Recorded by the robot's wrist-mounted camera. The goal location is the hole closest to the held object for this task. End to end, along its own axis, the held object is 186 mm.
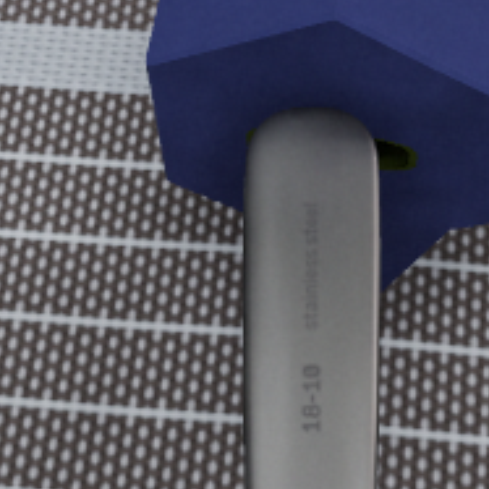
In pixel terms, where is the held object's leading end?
(312, 109)

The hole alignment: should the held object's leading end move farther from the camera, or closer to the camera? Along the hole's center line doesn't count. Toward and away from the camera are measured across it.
Farther

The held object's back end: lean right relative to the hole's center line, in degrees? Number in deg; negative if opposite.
7.9

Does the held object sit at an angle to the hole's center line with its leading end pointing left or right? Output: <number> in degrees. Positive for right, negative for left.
-7.9

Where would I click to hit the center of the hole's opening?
(331, 149)

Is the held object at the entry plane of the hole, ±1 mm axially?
Yes

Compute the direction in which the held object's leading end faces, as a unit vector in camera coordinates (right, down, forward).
[0.01, -0.90, 0.43]

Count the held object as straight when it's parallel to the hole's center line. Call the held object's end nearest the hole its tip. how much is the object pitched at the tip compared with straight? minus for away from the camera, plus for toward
-3.9°

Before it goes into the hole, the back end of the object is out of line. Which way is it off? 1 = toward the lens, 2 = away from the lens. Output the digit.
1

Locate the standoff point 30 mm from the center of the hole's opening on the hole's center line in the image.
(287, 407)

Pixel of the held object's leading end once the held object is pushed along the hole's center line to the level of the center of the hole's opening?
(312, 107)

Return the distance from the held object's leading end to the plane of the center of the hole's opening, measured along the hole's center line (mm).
0
